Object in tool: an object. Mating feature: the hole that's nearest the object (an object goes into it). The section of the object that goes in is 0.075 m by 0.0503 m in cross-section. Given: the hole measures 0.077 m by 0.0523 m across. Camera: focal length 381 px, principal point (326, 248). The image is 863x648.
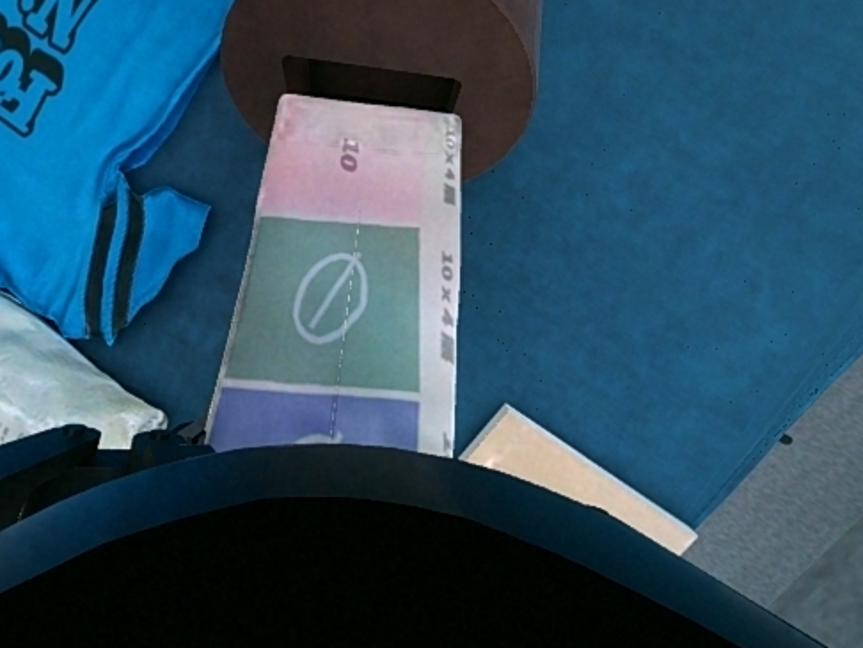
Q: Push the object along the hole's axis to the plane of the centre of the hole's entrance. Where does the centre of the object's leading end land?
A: (370, 115)
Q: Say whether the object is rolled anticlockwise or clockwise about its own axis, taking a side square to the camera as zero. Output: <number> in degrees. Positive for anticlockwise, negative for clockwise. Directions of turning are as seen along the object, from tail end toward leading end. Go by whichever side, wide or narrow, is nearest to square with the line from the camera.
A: -3
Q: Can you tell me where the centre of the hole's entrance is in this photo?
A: (365, 112)
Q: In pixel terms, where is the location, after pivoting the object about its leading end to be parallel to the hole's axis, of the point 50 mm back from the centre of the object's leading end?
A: (338, 233)
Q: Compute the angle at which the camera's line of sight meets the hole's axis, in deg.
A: 48°
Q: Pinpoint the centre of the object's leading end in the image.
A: (364, 137)
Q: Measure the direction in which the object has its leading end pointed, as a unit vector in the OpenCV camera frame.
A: [0.13, -0.92, 0.36]
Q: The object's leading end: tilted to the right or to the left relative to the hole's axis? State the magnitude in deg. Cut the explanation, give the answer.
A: Left, 7°
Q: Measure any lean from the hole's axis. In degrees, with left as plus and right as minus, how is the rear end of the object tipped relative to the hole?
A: -7°
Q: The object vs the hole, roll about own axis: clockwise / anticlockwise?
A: Clockwise
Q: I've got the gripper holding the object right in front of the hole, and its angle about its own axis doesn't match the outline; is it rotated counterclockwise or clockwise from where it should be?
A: It's rotated 6° clockwise from where it should be.
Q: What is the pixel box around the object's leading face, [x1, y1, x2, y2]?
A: [283, 88, 461, 176]
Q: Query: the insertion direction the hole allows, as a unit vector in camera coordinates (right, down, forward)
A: [0.25, -0.90, 0.36]
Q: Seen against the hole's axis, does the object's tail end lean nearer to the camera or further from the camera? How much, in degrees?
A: 0°
